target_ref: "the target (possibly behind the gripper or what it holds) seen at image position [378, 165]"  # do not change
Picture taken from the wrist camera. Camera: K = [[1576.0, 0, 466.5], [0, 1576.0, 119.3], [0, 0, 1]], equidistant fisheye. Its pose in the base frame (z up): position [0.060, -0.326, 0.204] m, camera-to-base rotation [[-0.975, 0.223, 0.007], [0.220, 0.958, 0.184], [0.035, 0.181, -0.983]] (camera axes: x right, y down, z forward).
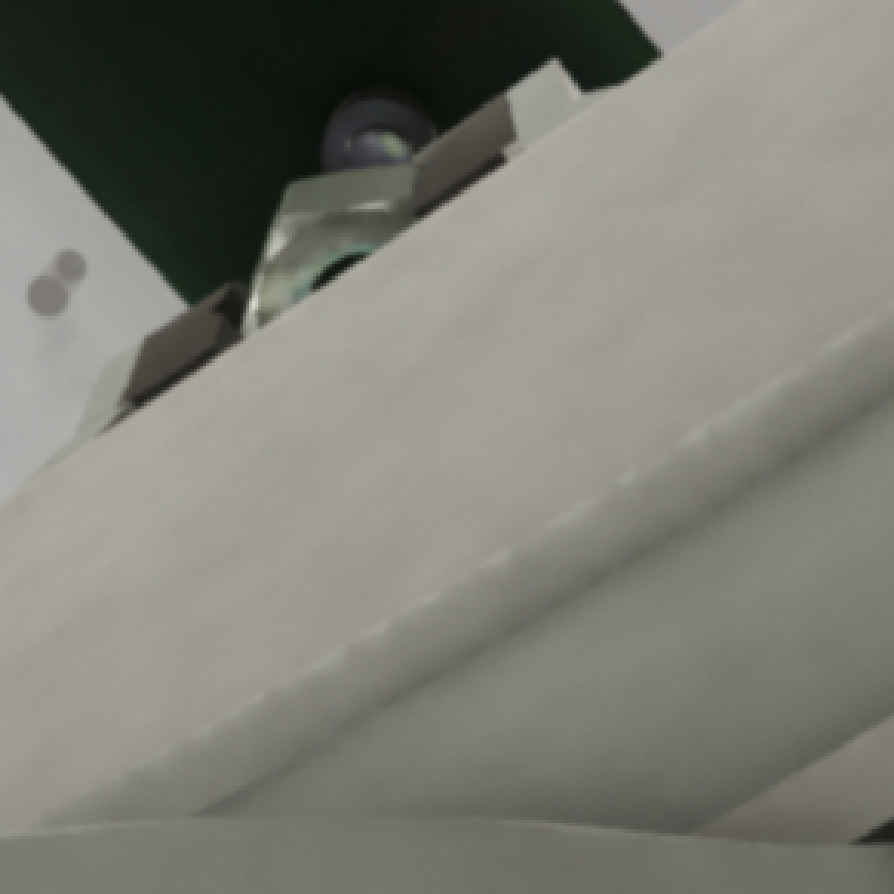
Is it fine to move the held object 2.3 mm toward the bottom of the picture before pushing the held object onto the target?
No. Swing the held object's tail end 5° toward the top of the picture, pivoting on its leading end. Then make that move, and guide it straight on.
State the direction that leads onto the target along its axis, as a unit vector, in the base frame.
[0.00, 0.00, -1.00]
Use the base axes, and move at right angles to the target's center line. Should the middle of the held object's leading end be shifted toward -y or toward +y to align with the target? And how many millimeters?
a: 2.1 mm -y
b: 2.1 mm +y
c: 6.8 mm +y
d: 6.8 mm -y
b
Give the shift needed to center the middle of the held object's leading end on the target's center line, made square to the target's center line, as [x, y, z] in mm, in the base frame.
[1.0, 2.1, 0.0]
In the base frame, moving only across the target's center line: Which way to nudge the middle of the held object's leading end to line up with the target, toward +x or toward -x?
+x
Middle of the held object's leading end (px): (371, 271)
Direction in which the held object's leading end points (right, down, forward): [-0.04, -0.27, 0.96]
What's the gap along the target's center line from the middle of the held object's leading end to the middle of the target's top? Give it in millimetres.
Unclear when looking along the axis: roughly 38 to 58 mm. A look from the side would settle it.
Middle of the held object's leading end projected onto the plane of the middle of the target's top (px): (382, 146)
